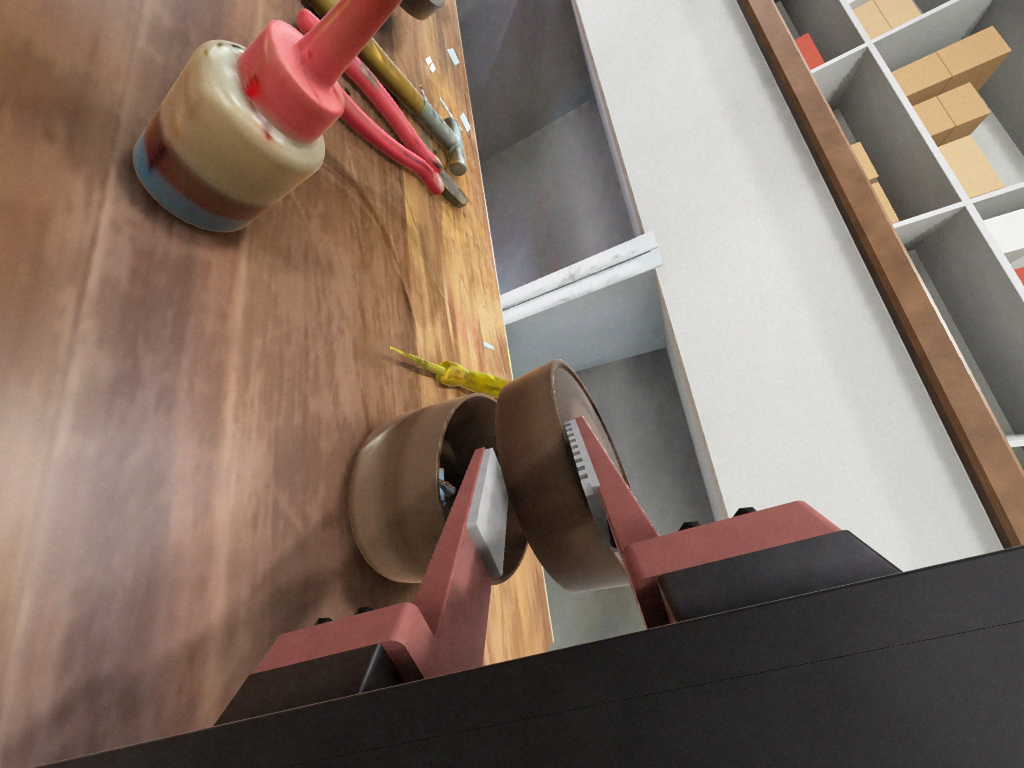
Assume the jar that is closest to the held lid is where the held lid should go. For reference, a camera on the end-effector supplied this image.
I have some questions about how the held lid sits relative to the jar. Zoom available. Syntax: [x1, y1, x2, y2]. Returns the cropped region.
[330, 270, 700, 640]
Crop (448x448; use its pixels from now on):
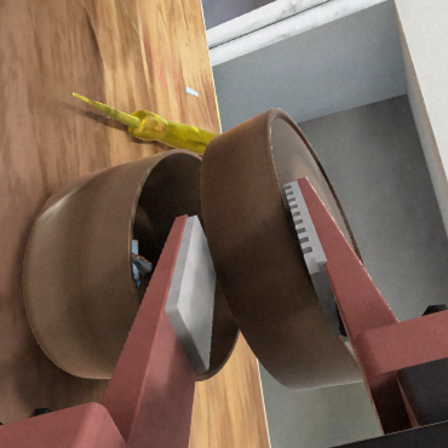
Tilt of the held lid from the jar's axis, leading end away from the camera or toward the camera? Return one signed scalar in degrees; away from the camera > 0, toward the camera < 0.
0
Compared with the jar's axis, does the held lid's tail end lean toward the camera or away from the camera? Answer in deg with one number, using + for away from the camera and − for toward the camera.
0
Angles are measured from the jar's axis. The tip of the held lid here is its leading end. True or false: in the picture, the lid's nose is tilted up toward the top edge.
False
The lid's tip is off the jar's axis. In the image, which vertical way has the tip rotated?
Down
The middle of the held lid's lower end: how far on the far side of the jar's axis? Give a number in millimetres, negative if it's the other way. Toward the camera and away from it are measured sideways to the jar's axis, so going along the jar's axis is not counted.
-6.1
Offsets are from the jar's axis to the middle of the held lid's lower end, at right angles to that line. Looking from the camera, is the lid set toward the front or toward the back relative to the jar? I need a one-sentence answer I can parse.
It is set toward the front.
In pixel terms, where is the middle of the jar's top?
(200, 254)
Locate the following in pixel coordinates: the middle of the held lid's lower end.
(267, 247)
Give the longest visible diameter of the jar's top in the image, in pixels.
235 px
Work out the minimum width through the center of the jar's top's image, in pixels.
115 px
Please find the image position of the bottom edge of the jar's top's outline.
(214, 376)
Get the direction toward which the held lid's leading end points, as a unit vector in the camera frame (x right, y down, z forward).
[-0.85, 0.40, 0.35]
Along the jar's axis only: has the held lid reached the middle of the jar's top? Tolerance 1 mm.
no
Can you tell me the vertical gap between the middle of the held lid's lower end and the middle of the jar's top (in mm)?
34.3 mm
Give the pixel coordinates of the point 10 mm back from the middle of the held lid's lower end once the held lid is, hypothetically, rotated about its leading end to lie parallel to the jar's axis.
(292, 243)
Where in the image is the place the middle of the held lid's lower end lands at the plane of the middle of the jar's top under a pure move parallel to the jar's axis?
(193, 257)
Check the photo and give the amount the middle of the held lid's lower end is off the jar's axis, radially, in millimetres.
6.1 mm
